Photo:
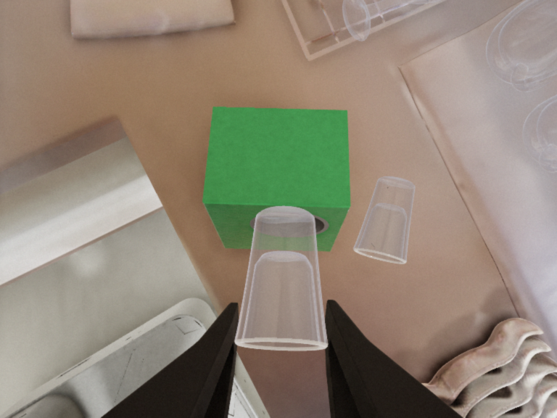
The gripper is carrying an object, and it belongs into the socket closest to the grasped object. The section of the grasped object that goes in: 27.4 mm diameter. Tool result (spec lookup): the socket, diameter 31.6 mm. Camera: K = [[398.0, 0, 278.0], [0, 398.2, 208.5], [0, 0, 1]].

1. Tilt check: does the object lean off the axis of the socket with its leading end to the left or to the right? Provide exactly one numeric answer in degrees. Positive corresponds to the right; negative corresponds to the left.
0

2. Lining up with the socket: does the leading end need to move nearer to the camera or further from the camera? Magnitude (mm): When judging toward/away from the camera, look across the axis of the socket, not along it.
15.5 mm further

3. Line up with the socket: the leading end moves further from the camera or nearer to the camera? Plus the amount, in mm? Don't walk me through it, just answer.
15.5 mm further

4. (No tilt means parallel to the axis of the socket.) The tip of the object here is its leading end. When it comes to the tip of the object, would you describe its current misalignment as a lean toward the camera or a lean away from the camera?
Away

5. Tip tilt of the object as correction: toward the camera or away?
As correction, the tip should be tilted 3° toward the camera.
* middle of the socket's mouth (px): [289, 225]
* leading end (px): [285, 217]
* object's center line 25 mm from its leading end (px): [283, 276]
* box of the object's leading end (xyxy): [256, 204, 314, 228]
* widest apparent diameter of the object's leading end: 59 px
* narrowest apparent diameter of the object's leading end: 23 px
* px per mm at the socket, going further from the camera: 0.7
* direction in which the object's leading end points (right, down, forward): [0.04, -0.91, 0.41]
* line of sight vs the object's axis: 67°
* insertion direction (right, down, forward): [0.03, -0.93, 0.36]
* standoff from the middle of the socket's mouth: 1.6 mm
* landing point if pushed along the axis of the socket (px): [285, 213]
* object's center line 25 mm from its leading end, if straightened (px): [283, 277]
